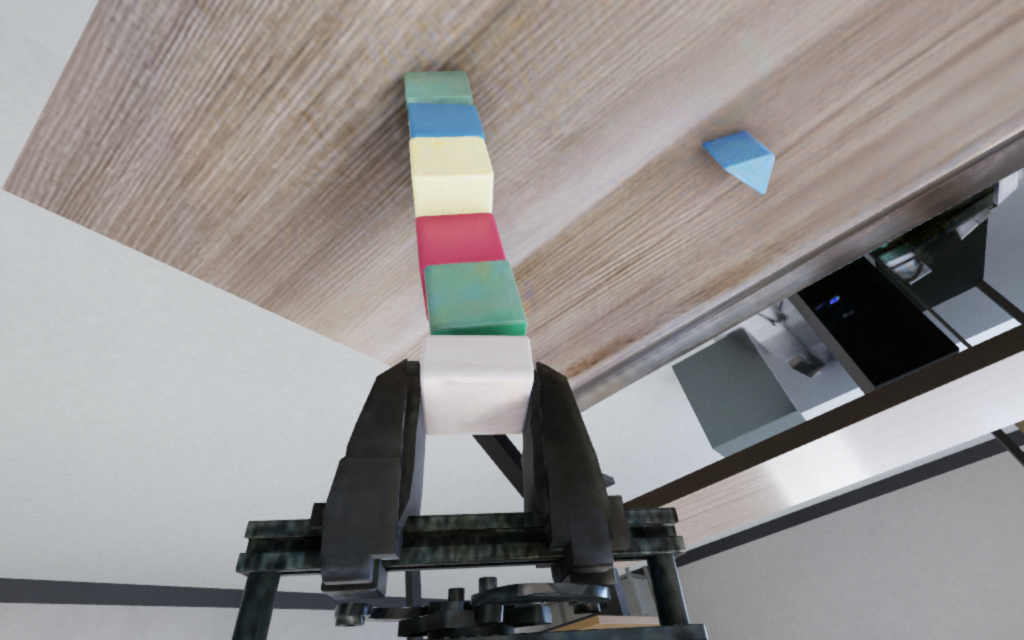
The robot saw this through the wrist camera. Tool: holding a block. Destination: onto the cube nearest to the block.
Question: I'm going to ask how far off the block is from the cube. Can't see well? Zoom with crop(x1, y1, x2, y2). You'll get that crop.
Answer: crop(350, 260, 540, 450)
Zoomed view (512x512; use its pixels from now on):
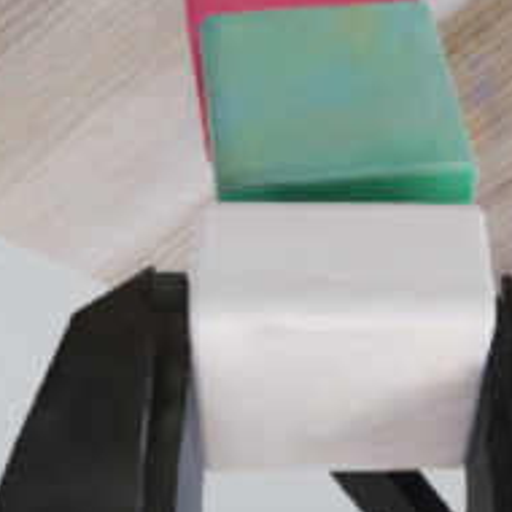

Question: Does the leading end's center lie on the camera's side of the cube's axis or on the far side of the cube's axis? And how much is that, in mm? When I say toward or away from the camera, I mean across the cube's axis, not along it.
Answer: camera's side, 6.4 mm

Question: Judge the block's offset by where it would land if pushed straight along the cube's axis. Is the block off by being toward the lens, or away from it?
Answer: Toward the lens, 6.4 mm.

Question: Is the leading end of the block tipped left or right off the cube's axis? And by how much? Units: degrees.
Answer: right, 6°

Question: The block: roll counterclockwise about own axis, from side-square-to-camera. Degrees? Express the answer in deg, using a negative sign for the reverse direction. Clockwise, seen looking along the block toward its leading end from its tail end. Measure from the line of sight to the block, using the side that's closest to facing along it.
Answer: -2

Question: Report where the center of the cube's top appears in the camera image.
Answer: x=349, y=260

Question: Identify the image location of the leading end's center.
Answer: x=336, y=284

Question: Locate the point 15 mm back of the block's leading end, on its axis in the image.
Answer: x=338, y=402

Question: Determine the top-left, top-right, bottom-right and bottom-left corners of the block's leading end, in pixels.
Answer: x=195, y=193, x=483, y=196, x=453, y=359, x=209, y=360

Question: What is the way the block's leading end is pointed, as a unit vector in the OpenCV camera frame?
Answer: [-0.06, -0.74, 0.66]

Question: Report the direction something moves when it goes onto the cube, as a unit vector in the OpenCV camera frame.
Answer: [-0.18, -0.74, 0.65]

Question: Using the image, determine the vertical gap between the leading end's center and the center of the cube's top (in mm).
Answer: 7.8 mm

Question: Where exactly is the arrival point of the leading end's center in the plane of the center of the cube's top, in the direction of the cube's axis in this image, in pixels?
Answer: x=328, y=229

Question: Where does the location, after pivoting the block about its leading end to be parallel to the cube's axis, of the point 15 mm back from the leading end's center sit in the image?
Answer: x=354, y=401

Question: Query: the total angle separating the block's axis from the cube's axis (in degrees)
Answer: 6°
